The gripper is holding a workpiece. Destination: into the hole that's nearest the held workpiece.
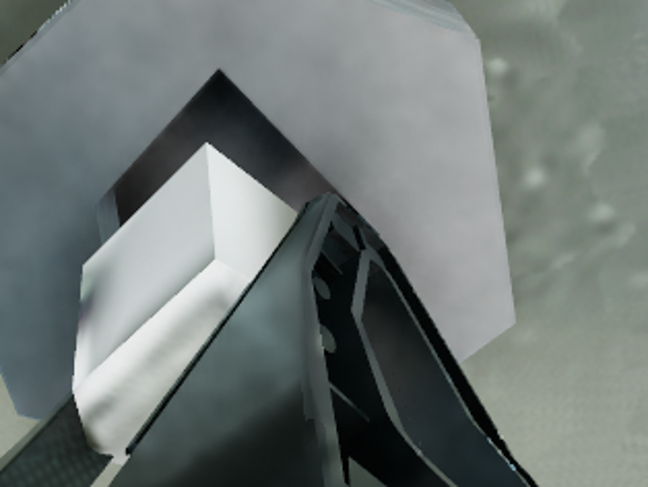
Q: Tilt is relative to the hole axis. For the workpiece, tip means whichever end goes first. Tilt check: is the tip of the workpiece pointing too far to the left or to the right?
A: left
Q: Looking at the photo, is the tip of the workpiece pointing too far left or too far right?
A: It's pointing too far left.
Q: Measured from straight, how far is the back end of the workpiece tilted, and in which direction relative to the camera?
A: 15°, away from the camera
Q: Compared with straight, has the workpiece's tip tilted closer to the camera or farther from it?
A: Closer to the camera.
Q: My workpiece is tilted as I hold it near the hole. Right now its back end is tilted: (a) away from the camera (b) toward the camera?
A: a
